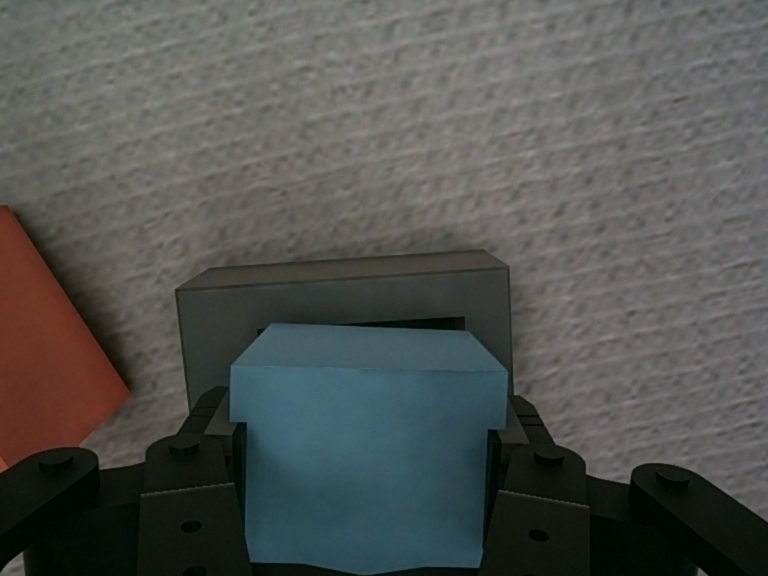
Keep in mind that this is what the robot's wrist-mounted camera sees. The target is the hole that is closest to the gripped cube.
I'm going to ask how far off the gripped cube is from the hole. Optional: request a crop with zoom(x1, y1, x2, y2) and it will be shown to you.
zoom(180, 196, 560, 576)
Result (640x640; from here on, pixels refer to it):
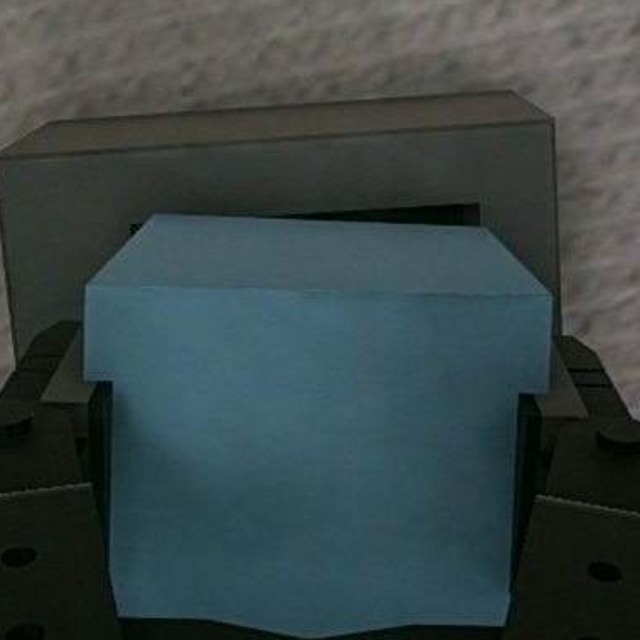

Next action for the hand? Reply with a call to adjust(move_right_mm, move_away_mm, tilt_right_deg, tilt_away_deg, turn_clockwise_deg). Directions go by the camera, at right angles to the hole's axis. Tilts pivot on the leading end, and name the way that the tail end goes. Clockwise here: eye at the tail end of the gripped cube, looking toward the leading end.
adjust(0.3, 1.3, 0, 5, -6)

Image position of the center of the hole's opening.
(316, 381)

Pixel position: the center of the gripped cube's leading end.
(314, 384)

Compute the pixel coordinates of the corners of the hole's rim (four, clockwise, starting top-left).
(129, 224), (479, 200), (495, 529), (161, 554)

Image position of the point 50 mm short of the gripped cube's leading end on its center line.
(311, 512)

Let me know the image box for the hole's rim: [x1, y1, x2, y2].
[129, 200, 495, 554]

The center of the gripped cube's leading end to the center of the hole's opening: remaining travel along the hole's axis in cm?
0.48 cm

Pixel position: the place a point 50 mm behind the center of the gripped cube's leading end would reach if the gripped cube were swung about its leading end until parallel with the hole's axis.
(315, 548)

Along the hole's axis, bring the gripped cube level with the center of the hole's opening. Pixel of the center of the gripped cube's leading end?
(314, 373)
